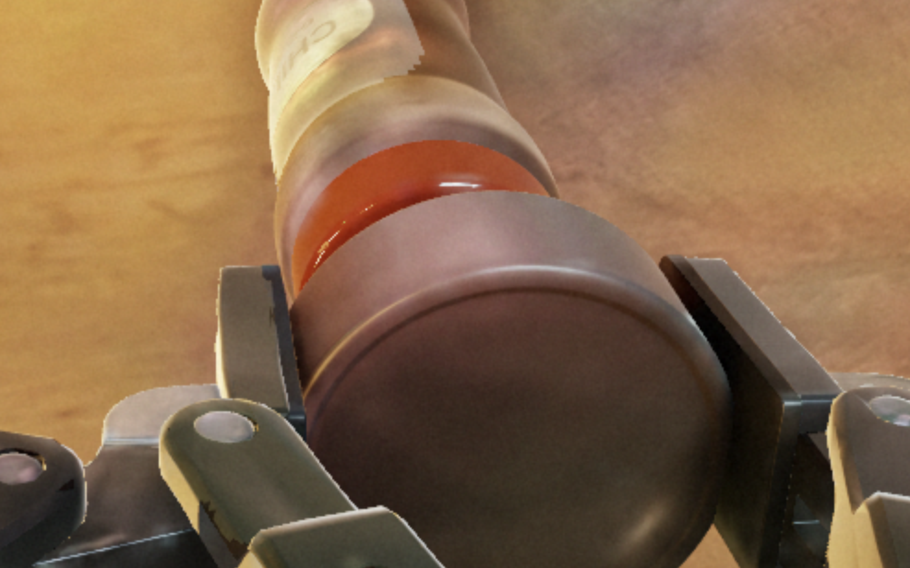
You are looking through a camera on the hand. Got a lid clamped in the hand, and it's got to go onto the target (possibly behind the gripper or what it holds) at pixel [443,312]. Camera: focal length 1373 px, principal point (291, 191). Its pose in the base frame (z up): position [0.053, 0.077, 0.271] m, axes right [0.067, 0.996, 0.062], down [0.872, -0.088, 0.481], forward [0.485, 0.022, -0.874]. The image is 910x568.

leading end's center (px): (477, 378)
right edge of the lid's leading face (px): (682, 317)
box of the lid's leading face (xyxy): [269, 187, 683, 546]
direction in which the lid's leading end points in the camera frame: [-0.07, -0.42, 0.91]
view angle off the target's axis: 35°
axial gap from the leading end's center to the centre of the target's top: 27.8 mm
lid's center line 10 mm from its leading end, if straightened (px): (493, 431)
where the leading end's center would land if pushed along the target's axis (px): (440, 255)
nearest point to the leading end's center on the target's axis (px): (479, 439)
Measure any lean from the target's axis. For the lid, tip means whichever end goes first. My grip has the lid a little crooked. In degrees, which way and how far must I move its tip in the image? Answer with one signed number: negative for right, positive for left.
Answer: -2°
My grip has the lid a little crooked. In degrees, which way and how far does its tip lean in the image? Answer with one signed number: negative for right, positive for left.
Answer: 2°
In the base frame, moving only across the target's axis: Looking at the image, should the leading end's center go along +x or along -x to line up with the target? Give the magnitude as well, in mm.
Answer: 9.4 mm +x
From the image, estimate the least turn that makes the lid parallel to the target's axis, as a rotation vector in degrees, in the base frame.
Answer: [1, 4, 0]
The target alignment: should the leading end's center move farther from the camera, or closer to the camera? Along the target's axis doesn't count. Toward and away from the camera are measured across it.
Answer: farther
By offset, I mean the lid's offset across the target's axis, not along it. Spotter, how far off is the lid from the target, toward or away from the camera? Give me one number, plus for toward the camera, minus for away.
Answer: +9.2 mm
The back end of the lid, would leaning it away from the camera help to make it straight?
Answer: Yes
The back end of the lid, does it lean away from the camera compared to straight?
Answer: No
